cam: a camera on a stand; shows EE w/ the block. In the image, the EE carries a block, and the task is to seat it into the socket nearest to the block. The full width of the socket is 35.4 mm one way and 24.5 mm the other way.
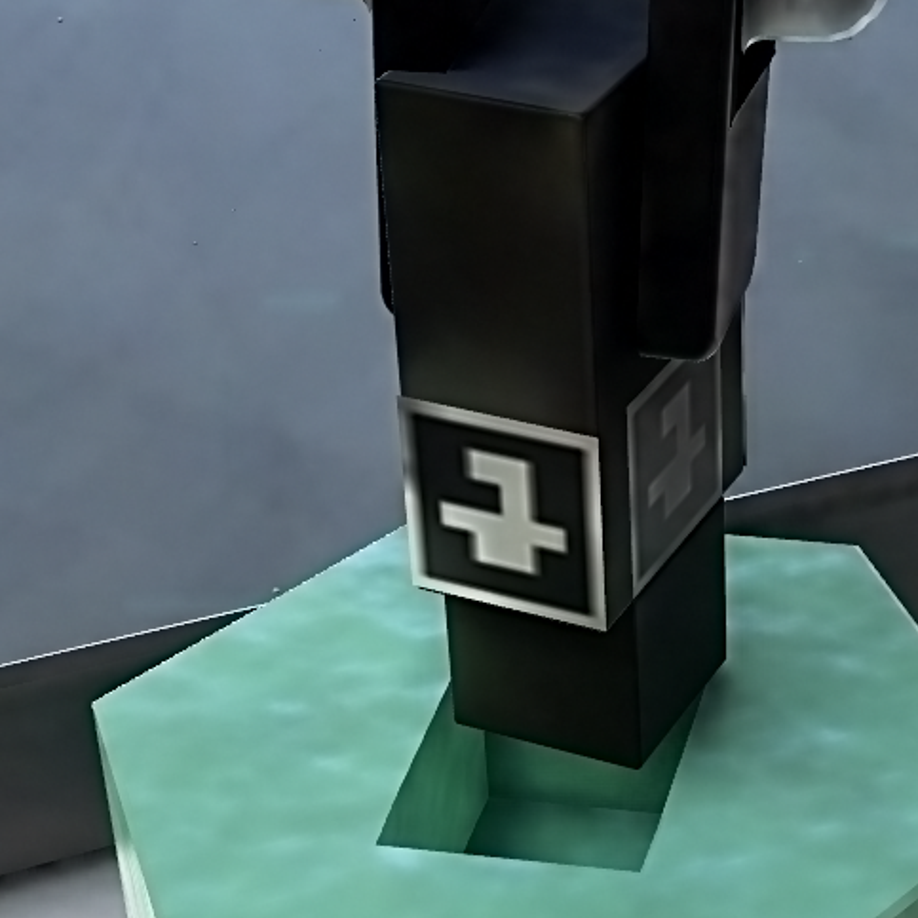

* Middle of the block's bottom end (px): (592, 691)
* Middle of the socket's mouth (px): (553, 743)
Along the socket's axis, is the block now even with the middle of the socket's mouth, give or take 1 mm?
Yes
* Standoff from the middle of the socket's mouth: 0.5 mm
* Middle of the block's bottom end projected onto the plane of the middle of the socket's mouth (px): (592, 696)
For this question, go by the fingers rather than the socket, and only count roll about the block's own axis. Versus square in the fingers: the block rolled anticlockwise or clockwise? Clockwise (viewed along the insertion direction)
Clockwise
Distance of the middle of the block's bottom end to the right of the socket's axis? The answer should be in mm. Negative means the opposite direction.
4.0
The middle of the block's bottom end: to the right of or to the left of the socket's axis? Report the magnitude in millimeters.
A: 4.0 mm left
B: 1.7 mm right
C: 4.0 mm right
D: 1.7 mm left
C
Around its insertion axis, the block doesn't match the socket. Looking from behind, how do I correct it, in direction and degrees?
Counter-clockwise by 14°
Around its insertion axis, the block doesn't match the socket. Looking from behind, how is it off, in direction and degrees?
Clockwise by 14°
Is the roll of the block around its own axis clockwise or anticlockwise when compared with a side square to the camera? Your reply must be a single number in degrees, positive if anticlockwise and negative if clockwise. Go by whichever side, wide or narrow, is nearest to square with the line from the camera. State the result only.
-28
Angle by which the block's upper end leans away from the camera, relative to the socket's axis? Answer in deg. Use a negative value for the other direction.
0
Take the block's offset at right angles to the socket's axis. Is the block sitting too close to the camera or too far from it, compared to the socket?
Too far
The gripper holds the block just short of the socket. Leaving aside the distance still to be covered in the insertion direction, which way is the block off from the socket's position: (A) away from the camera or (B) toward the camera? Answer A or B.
A
